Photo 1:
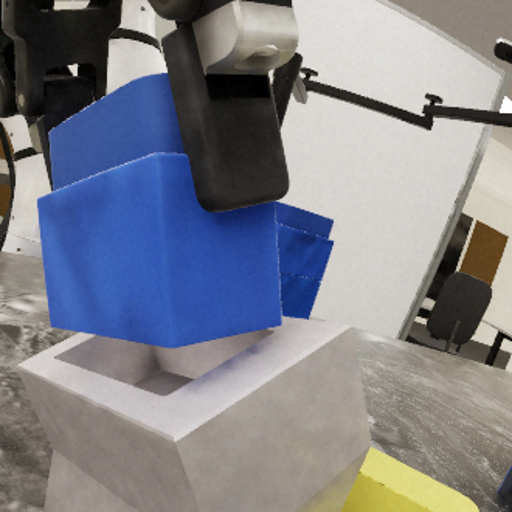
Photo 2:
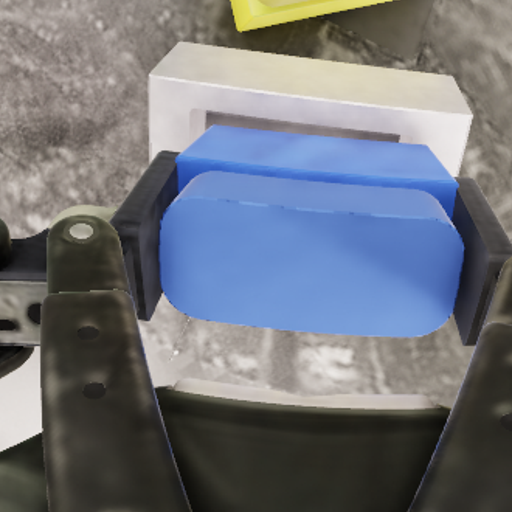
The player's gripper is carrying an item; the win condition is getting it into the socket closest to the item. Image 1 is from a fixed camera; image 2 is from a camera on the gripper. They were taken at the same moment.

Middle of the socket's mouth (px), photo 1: [149, 345]
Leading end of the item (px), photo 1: [152, 325]
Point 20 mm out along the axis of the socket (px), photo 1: [124, 276]
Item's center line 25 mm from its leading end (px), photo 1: [143, 227]
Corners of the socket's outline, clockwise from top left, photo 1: [52, 357], [139, 313], [276, 330], [164, 397]
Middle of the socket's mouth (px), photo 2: [295, 172]
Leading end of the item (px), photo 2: [315, 188]
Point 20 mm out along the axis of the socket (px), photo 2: [290, 211]
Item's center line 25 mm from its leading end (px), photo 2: [313, 218]
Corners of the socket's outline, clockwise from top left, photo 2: [189, 107], [413, 135], [394, 228], [189, 202]
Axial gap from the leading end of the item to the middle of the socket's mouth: 6.7 mm
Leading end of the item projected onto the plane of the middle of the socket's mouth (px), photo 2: [316, 176]
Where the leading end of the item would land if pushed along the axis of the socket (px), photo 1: [160, 348]
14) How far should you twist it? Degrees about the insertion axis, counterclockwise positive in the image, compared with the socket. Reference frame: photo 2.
-2
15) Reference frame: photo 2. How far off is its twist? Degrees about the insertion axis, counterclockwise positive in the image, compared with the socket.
+2
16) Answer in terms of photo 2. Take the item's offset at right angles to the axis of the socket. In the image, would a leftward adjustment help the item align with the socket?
Yes
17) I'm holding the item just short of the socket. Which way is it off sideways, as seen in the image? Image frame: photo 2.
Right.
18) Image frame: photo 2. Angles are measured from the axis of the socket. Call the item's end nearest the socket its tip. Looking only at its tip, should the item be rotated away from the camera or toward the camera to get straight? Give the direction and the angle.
Toward the camera, 15°
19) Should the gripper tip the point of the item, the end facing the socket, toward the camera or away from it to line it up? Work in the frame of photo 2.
Toward the camera
